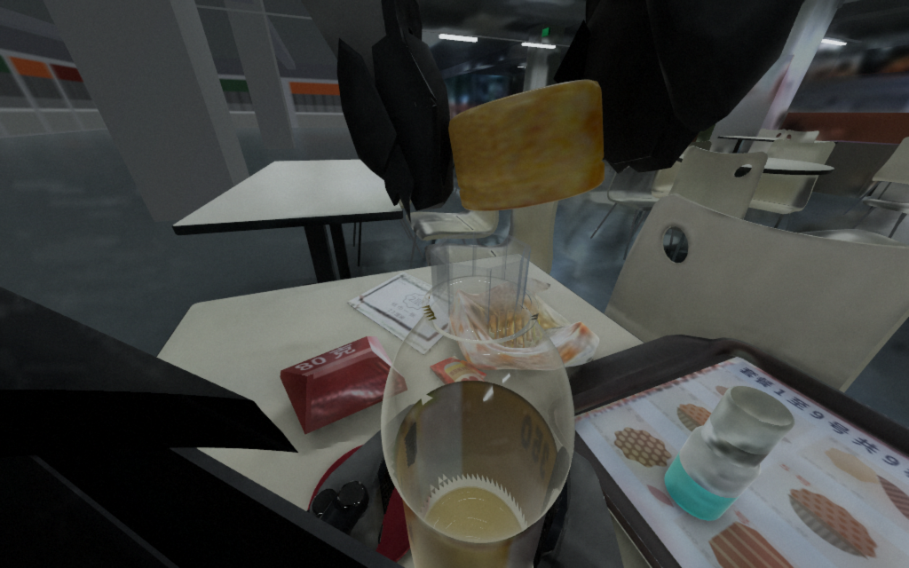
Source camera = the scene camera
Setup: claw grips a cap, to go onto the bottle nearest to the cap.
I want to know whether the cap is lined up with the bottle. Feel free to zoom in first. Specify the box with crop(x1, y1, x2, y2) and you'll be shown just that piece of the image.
crop(370, 30, 710, 370)
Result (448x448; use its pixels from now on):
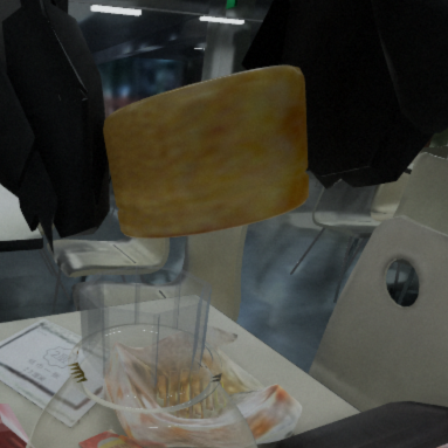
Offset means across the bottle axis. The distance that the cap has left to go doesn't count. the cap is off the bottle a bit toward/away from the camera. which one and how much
away, 2.0 mm
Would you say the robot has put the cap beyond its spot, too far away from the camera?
Yes
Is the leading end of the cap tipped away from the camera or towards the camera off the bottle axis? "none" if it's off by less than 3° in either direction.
towards
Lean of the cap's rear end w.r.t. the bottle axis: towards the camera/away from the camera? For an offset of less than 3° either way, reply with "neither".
away
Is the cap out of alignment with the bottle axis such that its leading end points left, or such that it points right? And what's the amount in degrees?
13° right
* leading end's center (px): (208, 214)
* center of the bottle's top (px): (145, 287)
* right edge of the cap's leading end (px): (305, 195)
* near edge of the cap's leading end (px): (213, 232)
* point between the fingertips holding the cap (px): (208, 217)
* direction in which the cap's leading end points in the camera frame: [0.21, 0.89, 0.40]
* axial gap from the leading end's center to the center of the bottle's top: 1.26 cm
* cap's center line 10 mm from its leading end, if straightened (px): (216, 146)
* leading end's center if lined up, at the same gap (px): (149, 215)
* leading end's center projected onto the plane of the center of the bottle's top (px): (200, 286)
